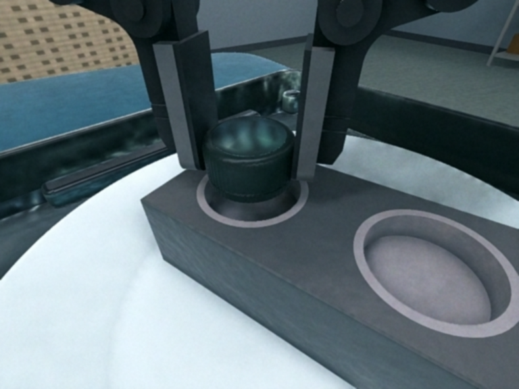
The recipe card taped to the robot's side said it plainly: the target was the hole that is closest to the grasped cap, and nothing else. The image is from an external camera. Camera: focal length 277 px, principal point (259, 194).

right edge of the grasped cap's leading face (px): (292, 173)
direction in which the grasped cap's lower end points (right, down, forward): [0.01, 0.74, 0.68]
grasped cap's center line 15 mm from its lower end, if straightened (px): (248, 135)
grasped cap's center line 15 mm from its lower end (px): (249, 136)

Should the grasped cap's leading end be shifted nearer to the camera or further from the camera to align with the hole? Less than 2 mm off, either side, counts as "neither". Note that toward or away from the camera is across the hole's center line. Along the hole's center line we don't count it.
neither
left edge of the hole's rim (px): (204, 189)
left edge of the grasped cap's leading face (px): (209, 176)
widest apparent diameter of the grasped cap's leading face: 83 px
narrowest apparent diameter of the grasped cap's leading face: 52 px
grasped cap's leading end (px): (250, 174)

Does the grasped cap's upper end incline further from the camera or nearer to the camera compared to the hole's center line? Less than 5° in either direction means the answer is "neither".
neither
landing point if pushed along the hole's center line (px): (251, 187)
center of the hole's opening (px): (252, 187)

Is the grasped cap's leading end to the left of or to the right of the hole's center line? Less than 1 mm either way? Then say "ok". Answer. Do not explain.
ok
